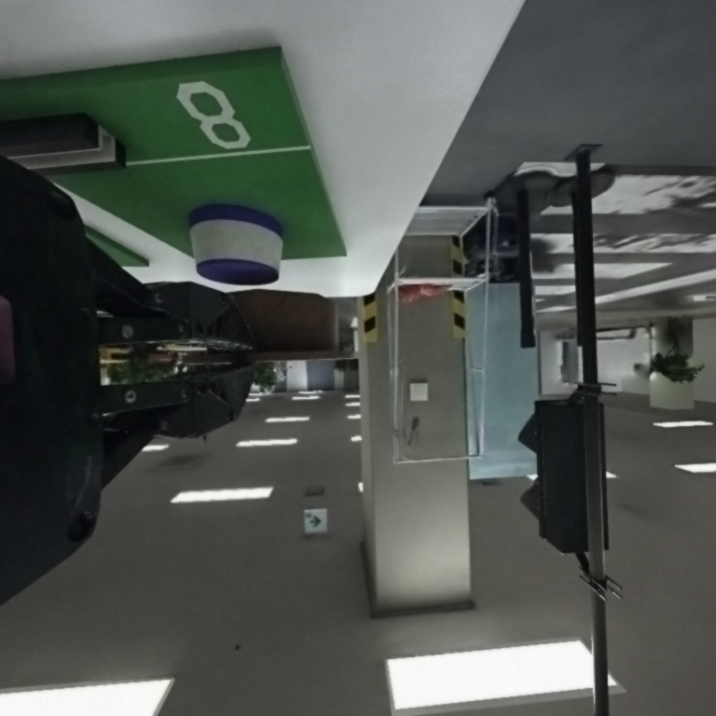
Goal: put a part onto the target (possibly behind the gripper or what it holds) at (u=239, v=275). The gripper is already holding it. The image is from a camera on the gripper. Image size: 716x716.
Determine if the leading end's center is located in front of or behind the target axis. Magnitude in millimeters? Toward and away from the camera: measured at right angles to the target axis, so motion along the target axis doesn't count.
Hard to tell from this view: somewhere between 12.0 mm behind and 24.0 mm behind. I'd look again from closer, or from another side.
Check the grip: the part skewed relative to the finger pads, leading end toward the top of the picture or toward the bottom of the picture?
Up
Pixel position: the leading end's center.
[273, 304]
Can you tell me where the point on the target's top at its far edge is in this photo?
[241, 285]
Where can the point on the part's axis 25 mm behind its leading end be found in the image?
[274, 332]
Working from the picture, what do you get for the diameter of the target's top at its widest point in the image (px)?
82
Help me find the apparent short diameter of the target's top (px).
21
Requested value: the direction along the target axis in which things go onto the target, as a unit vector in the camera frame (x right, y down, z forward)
[-0.03, -1.00, 0.01]
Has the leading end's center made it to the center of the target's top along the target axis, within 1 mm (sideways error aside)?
No
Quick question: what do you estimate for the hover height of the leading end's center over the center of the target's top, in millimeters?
17.3
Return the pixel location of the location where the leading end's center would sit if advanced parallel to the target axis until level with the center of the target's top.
[272, 284]
